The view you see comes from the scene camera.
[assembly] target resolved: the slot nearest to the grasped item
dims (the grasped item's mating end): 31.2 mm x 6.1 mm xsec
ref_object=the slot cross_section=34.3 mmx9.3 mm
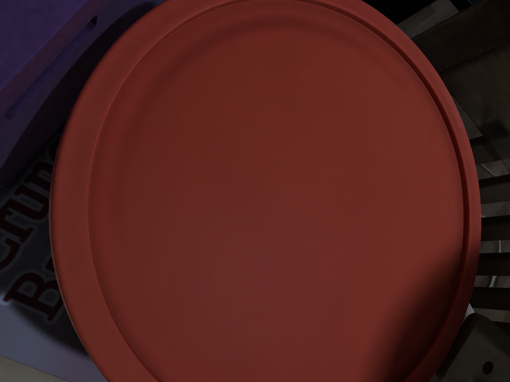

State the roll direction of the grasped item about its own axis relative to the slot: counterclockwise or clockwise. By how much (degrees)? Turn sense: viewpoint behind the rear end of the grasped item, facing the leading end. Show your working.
Across its leading end, its midline runs from (436, 376) to (476, 312)
Matched to the slot, that would run from (442, 379) to (470, 310)
So it's rolled about 12° counterclockwise
So: Counterclockwise, 12°
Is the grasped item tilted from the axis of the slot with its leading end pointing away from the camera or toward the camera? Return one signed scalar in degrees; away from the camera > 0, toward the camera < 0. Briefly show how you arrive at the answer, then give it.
Leading end at (456, 343)
20 mm back along its center line: (487, 368)
If it were straight, that would be at (487, 364)
The difference has a component of 2.2 px toward the camera
At about 2.35 px/mm, that's 2.2 / 2.35 = 0.9 mm
Its rear end leans asin(0.9 / 20) = 3° that way, so its leading end points away from the camera
So: 3
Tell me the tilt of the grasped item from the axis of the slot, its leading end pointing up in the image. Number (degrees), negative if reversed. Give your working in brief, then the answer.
Leading end at (456, 343)
20 mm back along its center line: (487, 368)
If it were straight, that would be at (487, 364)
The difference has a component of 2.8 px down in the image
At about 2.49 px/mm, that's 2.8 / 2.49 = 1.1 mm
Its rear end leans asin(1.1 / 20) = 3° that way, so its leading end points up in the image
So: 3
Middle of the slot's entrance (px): (54, 66)
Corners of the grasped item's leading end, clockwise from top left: (471, 309), (481, 315), (441, 380), (432, 372)
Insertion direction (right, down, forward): [-0.75, -0.57, -0.33]
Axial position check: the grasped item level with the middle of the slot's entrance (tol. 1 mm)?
No
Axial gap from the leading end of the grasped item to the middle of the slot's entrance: 167.8 mm
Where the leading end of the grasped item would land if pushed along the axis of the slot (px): (53, 67)
